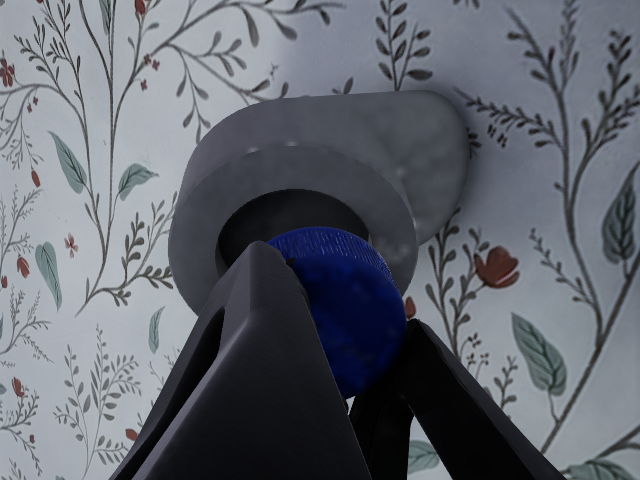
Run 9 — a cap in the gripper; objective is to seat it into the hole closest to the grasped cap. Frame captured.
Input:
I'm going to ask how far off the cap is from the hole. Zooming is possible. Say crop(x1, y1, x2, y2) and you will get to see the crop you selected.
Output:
crop(120, 130, 450, 460)
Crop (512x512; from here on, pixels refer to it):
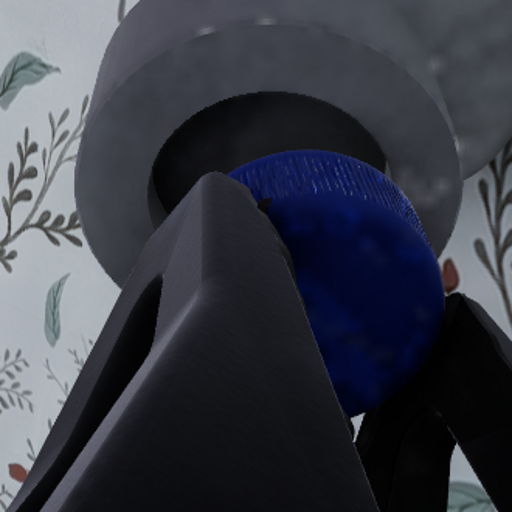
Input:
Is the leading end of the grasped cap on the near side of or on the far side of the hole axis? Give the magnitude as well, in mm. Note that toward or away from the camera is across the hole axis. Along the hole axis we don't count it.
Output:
0.2 mm to the near side
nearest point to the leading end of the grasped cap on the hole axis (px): (273,268)
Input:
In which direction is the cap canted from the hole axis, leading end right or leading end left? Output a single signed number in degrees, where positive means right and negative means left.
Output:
-6
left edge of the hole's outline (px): (148,207)
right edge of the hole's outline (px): (392,192)
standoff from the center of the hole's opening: 14.8 mm
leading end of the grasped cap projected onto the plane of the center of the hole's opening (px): (294,197)
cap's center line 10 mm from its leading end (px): (313,310)
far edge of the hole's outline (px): (277,295)
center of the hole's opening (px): (270,200)
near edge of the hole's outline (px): (263,91)
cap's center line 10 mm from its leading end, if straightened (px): (304,321)
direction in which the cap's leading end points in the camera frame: [-0.15, -0.40, 0.90]
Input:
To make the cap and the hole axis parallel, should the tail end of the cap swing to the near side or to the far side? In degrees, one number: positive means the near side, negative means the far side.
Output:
-8
